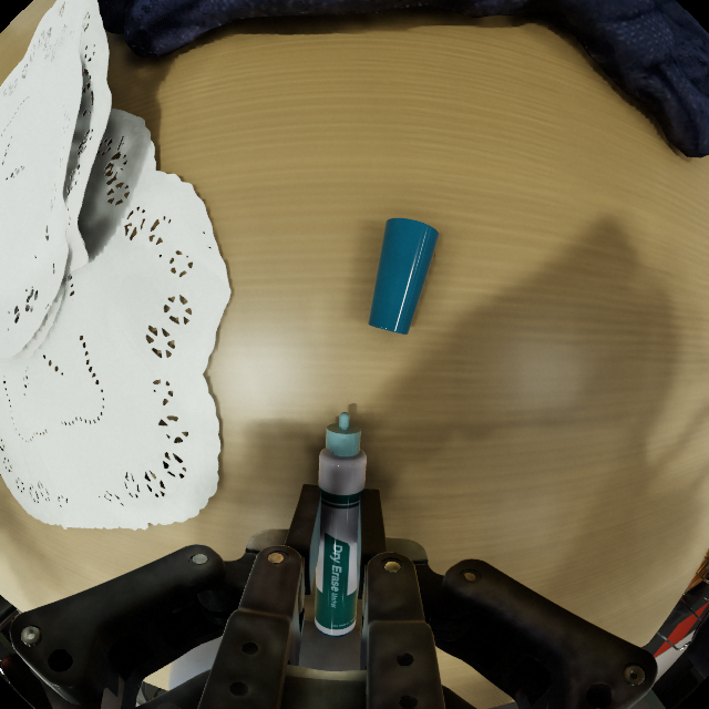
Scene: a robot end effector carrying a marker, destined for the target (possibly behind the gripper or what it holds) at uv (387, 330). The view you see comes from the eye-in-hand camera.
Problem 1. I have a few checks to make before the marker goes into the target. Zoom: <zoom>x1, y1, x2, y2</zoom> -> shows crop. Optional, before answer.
<zoom>180, 220, 480, 520</zoom>
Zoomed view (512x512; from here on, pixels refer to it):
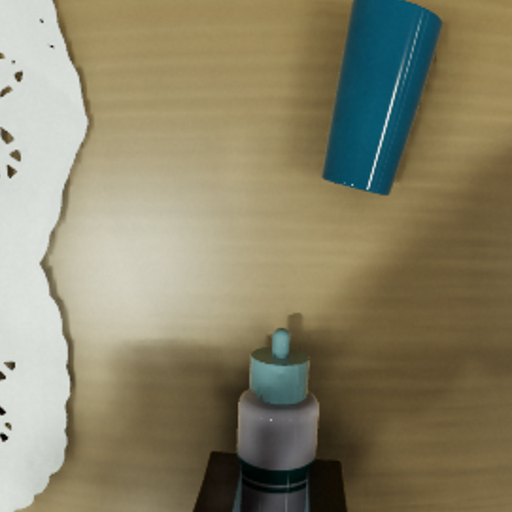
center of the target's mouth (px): [354, 187]
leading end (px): [281, 328]
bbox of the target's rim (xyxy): [324, 179, 385, 195]
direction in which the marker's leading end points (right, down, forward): [0.06, -0.99, -0.10]
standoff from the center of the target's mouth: 30.0 mm
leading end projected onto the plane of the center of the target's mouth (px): [319, 178]
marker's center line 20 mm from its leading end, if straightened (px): [259, 417]
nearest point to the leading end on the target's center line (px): [315, 338]
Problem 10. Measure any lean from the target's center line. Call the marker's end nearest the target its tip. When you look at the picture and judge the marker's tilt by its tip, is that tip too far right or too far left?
The tip is too far left.
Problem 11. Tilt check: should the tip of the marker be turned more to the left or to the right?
right
